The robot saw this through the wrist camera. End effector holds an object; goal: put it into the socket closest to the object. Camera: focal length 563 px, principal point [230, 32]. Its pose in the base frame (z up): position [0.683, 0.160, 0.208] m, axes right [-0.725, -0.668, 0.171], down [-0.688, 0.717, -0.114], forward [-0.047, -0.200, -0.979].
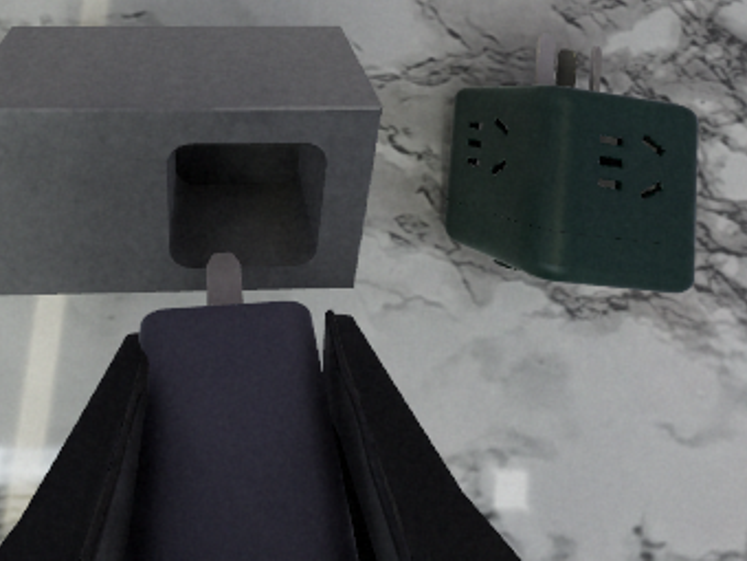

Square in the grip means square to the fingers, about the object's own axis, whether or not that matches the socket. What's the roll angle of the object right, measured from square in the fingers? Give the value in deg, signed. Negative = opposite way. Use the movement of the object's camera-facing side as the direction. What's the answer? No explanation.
-1

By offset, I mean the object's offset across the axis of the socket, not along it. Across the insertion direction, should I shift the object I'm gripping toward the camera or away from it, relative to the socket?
I should shift it toward the camera.

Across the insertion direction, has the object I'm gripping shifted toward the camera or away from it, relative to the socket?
It has shifted away from the camera.

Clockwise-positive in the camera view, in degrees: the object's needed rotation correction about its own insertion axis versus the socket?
3°

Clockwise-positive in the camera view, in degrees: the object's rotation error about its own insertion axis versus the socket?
-3°

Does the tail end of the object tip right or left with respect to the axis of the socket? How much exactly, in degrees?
0 degrees

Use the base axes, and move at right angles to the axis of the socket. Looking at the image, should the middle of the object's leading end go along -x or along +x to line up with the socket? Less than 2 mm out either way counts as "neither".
neither

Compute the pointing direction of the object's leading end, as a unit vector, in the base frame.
[0.33, -0.49, -0.81]

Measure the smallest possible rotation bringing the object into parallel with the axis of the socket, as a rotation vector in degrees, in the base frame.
[2, 3, -1]

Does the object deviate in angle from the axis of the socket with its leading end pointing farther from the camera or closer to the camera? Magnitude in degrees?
4 degrees closer

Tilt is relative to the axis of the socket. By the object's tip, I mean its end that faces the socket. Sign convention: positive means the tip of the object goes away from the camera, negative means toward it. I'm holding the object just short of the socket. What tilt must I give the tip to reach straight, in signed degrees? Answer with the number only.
4

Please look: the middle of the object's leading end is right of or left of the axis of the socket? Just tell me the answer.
Left

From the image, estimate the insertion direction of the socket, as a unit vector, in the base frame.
[0.28, -0.46, -0.84]
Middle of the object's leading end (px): [224, 277]
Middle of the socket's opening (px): [245, 209]
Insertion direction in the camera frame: [-0.04, -0.43, 0.90]
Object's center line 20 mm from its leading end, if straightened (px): [227, 377]
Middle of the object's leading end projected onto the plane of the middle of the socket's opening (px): [222, 232]
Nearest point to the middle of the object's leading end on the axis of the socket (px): [249, 251]
